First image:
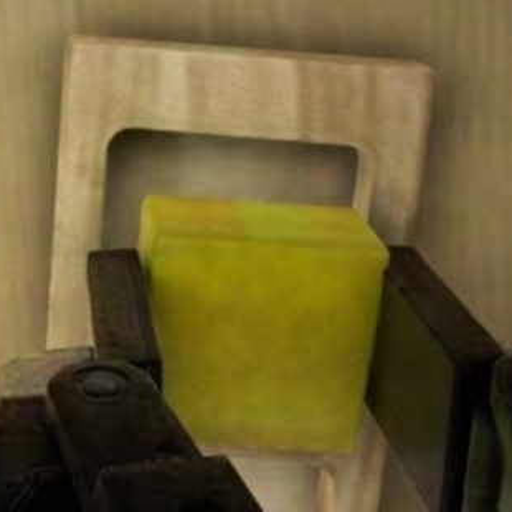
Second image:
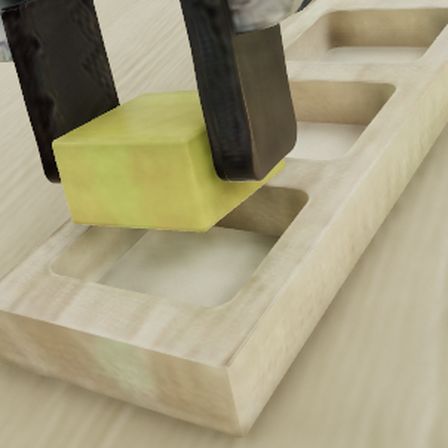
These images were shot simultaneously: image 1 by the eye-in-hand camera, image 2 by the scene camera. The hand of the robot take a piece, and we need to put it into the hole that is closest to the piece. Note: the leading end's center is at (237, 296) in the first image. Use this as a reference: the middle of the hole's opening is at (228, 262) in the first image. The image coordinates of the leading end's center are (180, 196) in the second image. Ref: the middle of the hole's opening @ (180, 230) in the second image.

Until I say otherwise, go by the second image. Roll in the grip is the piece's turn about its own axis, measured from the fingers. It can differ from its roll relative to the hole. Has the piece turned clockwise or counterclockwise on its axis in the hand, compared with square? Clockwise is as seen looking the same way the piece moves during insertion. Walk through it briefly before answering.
Across its leading end, its midline runs from (118, 195) to (250, 198)
Square in the fingers, that would run from (114, 197) to (253, 195)
So it's rolled about 5° clockwise
So: Clockwise
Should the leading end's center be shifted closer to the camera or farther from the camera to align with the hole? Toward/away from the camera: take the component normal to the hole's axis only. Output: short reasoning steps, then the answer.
The second image: leading end at (180, 196), hole at (180, 230)
The first image: leading end at (237, 296), hole at (228, 262)
Let g be the gap along the axis, d the offset away from the second image's camera, and s the offset to the right in the second image
s ≈ 1.4 mm
In the second image it looks 6.3 mm out along the axis: 0.86 g + 0.51 d = 6.3
In the first image it looks 5.2 mm out along the axis: 0.27 g + 0.93 d + 0.26 s = 5.2
Solving: g = 5.1 mm, d = 3.7 mm
So: Closer
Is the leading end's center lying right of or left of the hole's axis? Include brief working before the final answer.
Leading end at (180, 196), hole at (180, 230)
Gap along the axis ≈ 5.1 mm
Pushed straight in, it lands at (185, 219)
Its miss has a component of 7.0 px right
Scale that way ≈ 5.16 px/mm
Offset = 7.0 / 5.16 = 1.4 mm
So: Right
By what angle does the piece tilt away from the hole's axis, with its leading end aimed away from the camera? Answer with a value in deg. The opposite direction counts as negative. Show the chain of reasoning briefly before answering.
If it were straight, the piece would be seen about 62° from end-on
It's seen about 71° from end-on
Its back end leans 71 - 62 = 9° farther from the camera, so its leading end points closer to the camera
So: -9
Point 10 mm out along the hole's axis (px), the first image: (234, 280)
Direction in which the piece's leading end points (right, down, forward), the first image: [-0.01, -0.32, 0.95]
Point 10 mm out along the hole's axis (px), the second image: (170, 185)
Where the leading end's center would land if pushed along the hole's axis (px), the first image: (234, 287)
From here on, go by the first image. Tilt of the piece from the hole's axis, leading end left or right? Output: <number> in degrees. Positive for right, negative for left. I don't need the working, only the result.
-2
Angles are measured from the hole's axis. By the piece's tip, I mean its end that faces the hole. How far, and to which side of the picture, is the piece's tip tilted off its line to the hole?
2° to the left
